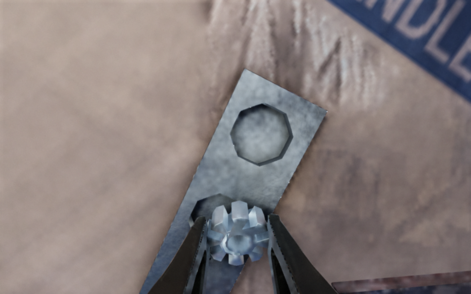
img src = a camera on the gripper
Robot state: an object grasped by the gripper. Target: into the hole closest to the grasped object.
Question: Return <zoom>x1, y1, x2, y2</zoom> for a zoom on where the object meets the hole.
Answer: <zoom>160, 120, 330, 290</zoom>
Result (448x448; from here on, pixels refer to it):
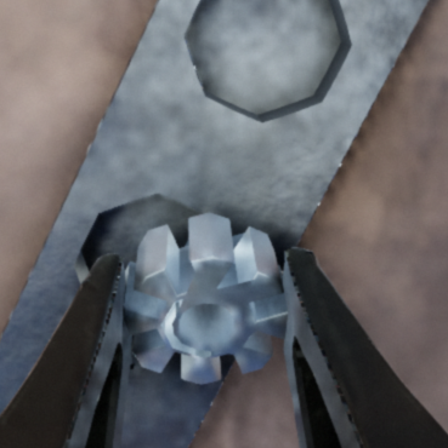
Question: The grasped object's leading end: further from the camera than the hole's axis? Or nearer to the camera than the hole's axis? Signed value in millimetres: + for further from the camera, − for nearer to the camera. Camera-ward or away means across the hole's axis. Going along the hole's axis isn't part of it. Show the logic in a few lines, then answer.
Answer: Leading end at x=203, y=275, hole at x=153, y=268
Gap along the axis ≈ 5.0 mm
Pushed straight in, it lands at x=203, y=262
Its miss has a component of 6.4 px nearer to the camera
Scale that way ≈ 4.35 px/mm
Offset = 6.4 / 4.35 = 1.5 mm
Answer: -1.5
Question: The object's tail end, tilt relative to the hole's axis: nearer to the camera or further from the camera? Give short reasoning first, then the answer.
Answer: If it were straight, the object would be seen about 31° from end-on
It's seen about 45° from end-on
Its tail end leans 45 - 31 = 14° further from the camera, so its leading end points nearer to the camera
Answer: further
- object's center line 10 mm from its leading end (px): x=206, y=316
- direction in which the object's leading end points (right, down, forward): [-0.03, -0.39, 0.92]
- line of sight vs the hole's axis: 30°
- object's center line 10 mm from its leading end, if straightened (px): x=206, y=305
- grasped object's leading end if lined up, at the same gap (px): x=152, y=282
